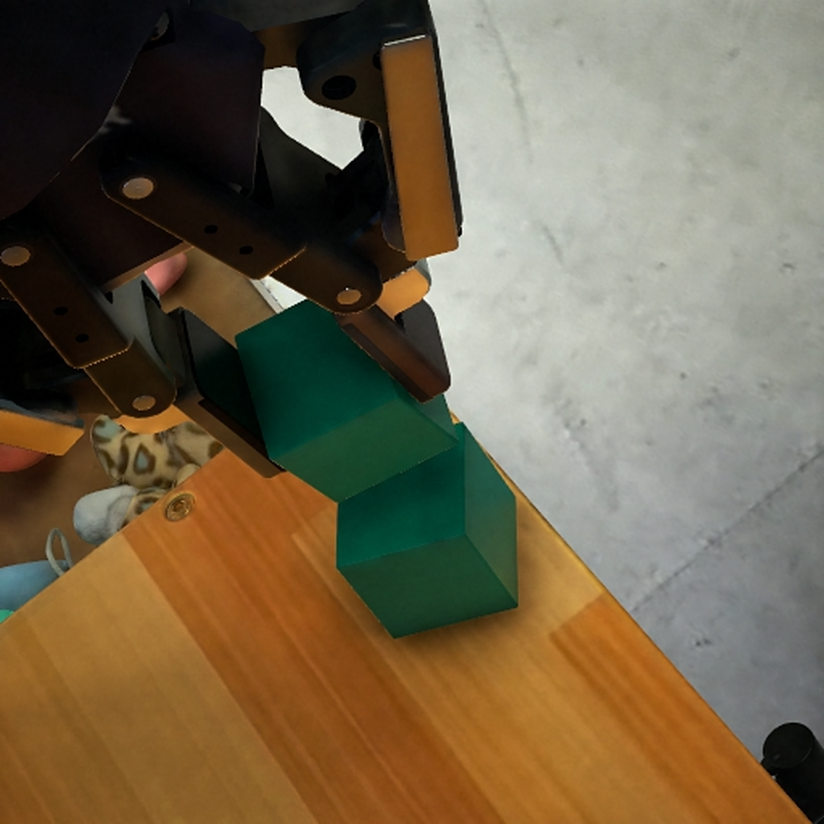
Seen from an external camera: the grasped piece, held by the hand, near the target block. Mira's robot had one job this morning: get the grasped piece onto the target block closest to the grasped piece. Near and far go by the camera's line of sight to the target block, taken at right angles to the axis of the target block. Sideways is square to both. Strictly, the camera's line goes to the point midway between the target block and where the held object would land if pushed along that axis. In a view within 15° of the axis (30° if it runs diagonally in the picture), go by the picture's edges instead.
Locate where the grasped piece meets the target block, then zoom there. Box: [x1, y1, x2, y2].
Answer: [200, 230, 630, 660]
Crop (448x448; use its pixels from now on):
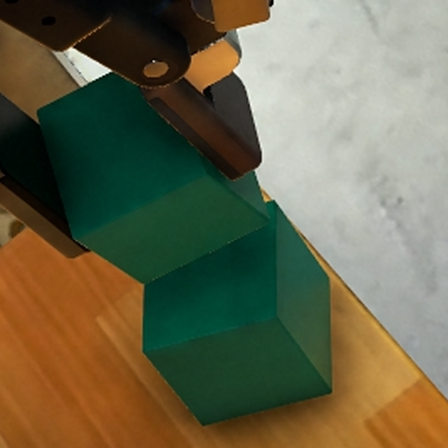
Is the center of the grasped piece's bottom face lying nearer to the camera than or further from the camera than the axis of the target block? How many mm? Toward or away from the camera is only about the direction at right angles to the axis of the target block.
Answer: Further, 2 mm
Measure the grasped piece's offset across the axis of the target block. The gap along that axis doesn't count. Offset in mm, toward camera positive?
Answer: -2 mm
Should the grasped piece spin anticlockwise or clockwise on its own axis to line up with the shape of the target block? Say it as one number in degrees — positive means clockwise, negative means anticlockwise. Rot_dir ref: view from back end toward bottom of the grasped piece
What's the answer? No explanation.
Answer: 10
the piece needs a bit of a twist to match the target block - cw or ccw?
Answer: cw
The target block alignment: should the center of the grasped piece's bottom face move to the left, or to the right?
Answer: Left
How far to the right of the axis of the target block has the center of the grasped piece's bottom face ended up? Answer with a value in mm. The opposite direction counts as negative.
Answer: 6
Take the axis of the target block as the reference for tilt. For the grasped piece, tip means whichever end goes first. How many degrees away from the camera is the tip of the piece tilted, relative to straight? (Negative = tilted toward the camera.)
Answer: 13°
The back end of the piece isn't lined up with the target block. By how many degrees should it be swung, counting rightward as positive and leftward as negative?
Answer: +9°
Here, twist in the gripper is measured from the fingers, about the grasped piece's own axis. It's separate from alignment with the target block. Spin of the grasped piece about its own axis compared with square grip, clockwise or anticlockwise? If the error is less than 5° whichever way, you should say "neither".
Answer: neither
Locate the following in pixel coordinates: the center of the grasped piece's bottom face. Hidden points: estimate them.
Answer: (187, 191)
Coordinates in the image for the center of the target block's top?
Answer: (208, 274)
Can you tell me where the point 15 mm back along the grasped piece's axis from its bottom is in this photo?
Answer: (152, 165)
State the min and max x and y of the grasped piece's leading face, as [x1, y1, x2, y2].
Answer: [104, 96, 272, 286]
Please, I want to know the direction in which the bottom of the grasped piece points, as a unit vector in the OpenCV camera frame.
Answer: [0.43, 0.32, 0.84]
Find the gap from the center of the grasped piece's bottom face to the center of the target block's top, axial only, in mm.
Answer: 20 mm
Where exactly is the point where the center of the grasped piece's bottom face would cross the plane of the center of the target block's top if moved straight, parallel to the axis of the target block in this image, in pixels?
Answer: (229, 248)
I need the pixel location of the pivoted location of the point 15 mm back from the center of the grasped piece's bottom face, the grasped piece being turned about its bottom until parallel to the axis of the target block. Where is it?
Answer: (154, 146)
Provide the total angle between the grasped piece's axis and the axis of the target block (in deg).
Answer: 16°
